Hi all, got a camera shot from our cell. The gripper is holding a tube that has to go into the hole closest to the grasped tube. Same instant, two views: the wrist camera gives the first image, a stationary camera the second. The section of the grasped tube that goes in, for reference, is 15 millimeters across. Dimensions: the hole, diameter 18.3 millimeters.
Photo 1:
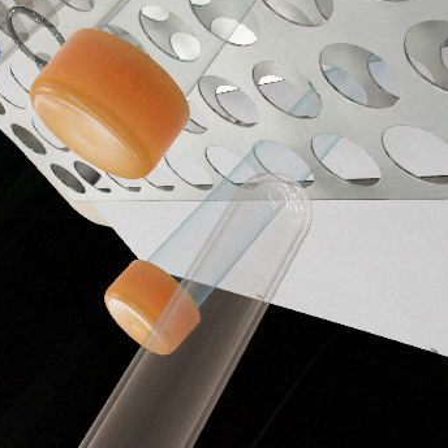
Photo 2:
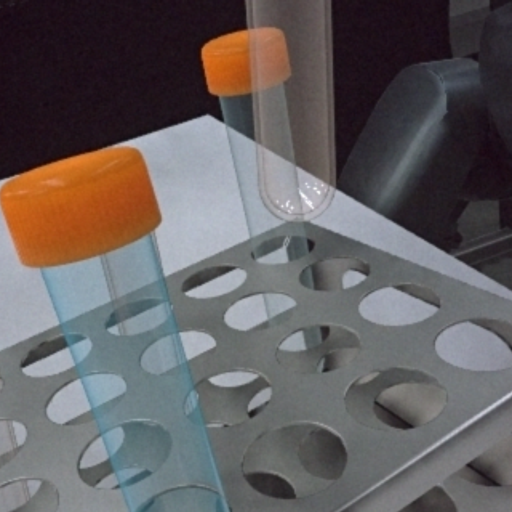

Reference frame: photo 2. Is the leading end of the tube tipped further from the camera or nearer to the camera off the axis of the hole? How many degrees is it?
5° nearer
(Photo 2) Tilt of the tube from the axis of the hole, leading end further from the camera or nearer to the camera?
nearer
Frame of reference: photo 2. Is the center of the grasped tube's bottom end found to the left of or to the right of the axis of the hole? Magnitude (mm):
0.4 mm right
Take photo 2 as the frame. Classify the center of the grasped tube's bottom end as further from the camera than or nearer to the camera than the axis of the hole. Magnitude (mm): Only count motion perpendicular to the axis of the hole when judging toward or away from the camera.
0.5 mm further
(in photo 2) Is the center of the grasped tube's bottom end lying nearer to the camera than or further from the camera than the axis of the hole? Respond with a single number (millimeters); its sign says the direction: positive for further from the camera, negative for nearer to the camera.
0.5
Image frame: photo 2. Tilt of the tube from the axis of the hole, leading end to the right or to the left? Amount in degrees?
6° left
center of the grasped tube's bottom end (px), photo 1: (288, 183)
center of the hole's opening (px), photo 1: (359, 76)
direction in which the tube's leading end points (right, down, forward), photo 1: [0.50, -0.69, 0.52]
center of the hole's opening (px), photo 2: (318, 347)
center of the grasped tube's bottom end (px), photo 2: (298, 220)
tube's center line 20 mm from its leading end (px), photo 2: (293, 119)
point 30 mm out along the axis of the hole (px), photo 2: (296, 221)
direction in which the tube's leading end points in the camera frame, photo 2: [0.09, 0.93, 0.35]
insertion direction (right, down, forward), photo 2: [0.21, 0.88, 0.42]
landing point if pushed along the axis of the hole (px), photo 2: (319, 345)
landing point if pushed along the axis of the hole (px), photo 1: (360, 75)
